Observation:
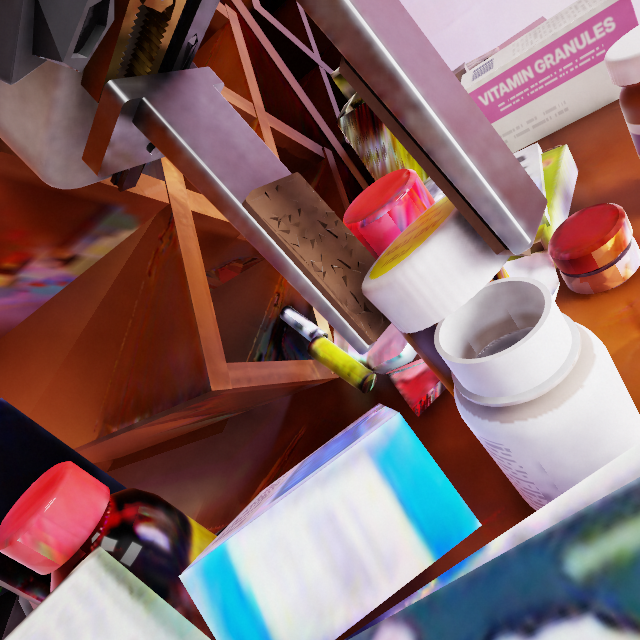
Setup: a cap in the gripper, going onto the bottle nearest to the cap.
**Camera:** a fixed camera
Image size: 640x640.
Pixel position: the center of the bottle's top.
(488, 317)
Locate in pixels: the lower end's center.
(455, 277)
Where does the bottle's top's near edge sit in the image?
(510, 352)
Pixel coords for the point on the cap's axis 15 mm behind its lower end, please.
(413, 234)
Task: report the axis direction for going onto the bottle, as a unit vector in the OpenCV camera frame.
[0.59, 0.69, 0.41]
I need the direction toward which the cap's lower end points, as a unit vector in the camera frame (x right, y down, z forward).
[0.71, 0.68, 0.16]
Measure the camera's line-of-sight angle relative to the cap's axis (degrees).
73 degrees
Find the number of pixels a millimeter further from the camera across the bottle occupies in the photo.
2.3
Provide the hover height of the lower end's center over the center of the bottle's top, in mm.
14.7 mm
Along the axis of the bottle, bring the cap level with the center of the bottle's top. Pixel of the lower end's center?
(481, 319)
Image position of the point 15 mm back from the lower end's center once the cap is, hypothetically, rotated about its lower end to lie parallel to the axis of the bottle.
(424, 231)
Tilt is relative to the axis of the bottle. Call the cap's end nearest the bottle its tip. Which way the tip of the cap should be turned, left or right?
It should be turned to the left.
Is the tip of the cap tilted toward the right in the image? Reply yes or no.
yes
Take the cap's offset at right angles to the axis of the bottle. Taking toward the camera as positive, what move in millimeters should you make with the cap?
1.0 mm
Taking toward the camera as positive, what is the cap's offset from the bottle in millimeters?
-1.0 mm
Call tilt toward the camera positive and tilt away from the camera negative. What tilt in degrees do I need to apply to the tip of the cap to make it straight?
-13°
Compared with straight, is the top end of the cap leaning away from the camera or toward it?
Away
